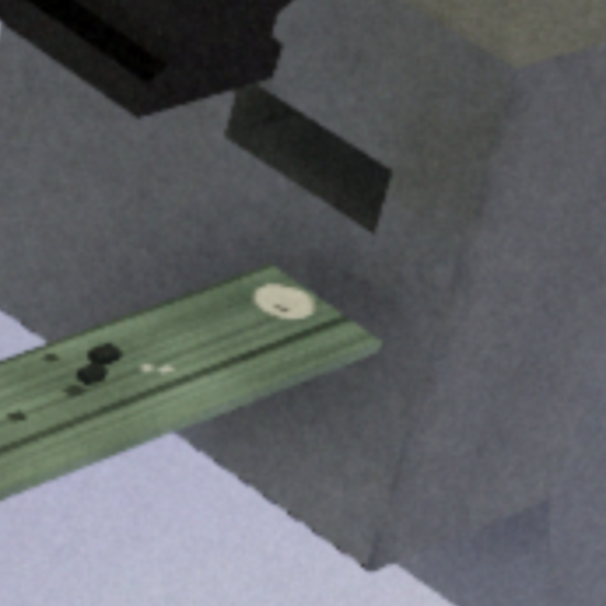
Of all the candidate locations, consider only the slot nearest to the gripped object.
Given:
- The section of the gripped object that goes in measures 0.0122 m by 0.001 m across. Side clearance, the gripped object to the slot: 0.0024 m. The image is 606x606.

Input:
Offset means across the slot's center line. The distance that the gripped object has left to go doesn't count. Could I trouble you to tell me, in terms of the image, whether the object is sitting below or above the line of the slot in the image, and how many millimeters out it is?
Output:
Below, 12 mm
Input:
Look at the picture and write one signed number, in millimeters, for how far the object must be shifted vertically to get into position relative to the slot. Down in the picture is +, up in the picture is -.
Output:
-12 mm
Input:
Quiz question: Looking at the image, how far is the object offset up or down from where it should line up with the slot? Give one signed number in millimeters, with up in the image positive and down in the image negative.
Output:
-12 mm
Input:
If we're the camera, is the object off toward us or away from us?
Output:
toward us
